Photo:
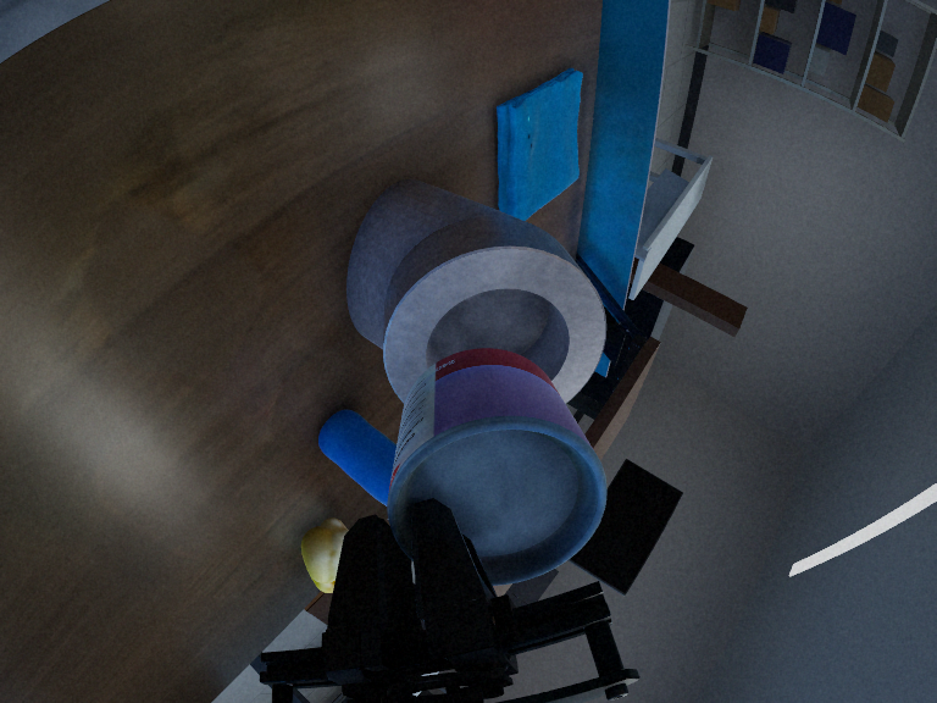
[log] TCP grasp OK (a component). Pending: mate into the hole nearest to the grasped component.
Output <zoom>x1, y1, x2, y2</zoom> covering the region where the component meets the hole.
<zoom>260, 270, 690, 700</zoom>
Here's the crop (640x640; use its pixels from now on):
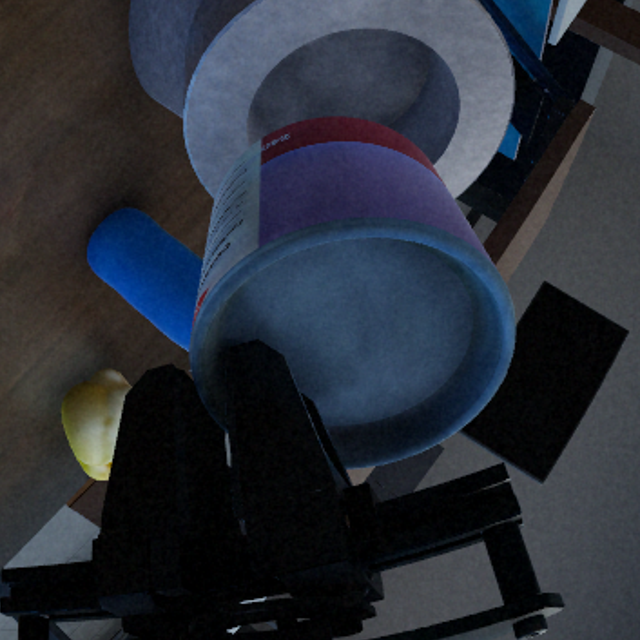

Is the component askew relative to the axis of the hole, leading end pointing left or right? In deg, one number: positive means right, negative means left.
0

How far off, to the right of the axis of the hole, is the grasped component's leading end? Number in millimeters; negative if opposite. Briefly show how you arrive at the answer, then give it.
Leading end at (330, 226), hole at (355, 124)
Gap along the axis ≈ 35.0 mm
Pushed straight in, it lands at (312, 145)
Its miss has a component of 48.0 px left
Scale that way ≈ 3.29 px/mm
Offset = 48.0 / 3.29 = 14.6 mm
So: -14.6

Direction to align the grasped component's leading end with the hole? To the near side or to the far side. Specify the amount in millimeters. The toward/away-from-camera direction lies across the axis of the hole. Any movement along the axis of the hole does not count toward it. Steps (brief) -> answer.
Leading end at (330, 226), hole at (355, 124)
Gap along the axis ≈ 35.0 mm
Pushed straight in, it lands at (312, 145)
Its miss has a component of 8.5 px to the far side
Scale that way ≈ 2.58 px/mm
Offset = 8.5 / 2.58 = 3.3 mm
So: Near side, 3.3 mm

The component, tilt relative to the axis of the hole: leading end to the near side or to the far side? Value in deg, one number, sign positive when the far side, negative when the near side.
15

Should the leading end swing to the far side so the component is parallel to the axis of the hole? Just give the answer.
No
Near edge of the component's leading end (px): (299, 120)
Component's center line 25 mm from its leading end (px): (340, 279)
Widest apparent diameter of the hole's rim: 217 px
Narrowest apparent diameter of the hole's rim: 171 px
